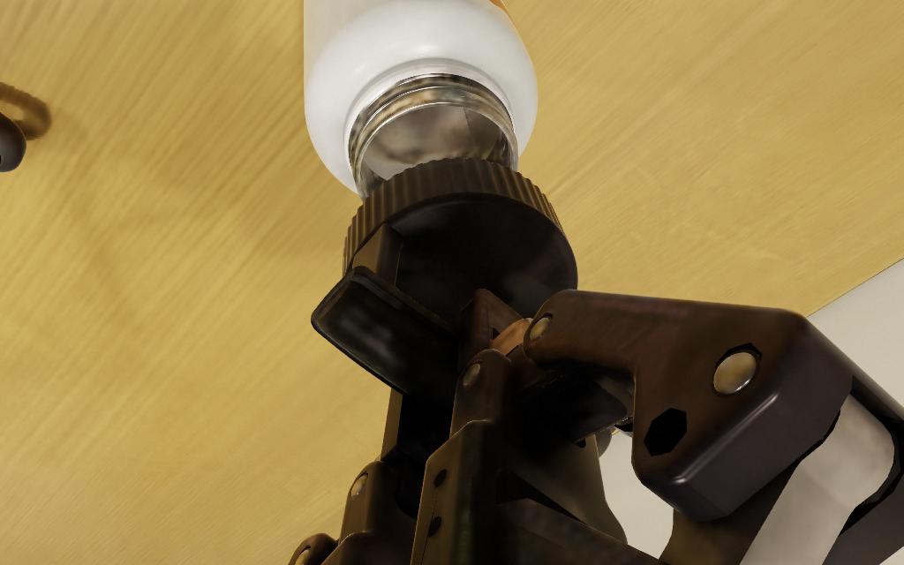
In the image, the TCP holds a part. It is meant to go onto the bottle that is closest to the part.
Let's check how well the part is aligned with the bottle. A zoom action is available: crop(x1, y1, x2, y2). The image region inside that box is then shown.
crop(240, 0, 620, 380)
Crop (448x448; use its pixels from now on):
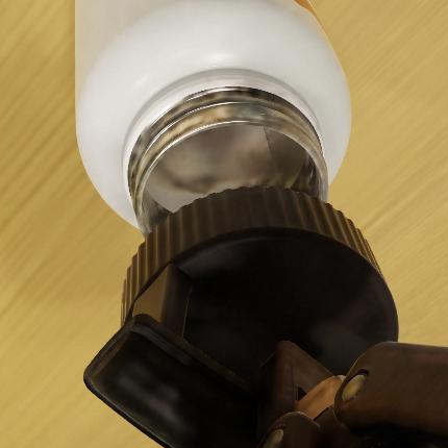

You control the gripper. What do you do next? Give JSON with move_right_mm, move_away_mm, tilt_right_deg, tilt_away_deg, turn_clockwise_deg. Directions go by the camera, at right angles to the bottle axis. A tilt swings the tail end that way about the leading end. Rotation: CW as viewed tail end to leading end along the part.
{"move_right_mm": 0.2, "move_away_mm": 0.1, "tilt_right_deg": 0, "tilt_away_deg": 11, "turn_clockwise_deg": 0}

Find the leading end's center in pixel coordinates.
(251, 301)

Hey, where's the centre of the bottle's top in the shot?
(233, 205)

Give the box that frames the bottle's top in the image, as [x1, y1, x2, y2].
[134, 119, 328, 277]

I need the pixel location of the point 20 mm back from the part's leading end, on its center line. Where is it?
(260, 347)

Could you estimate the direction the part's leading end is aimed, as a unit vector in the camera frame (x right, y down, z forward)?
[-0.11, -0.59, 0.80]

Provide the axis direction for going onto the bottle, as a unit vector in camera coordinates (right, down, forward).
[-0.14, -0.72, 0.68]

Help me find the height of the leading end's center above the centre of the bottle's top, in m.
0.0410 m

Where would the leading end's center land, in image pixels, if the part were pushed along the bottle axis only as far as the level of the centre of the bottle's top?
(232, 205)

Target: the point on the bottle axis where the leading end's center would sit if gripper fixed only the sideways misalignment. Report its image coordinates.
(252, 301)

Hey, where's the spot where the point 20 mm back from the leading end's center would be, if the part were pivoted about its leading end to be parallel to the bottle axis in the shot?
(263, 357)
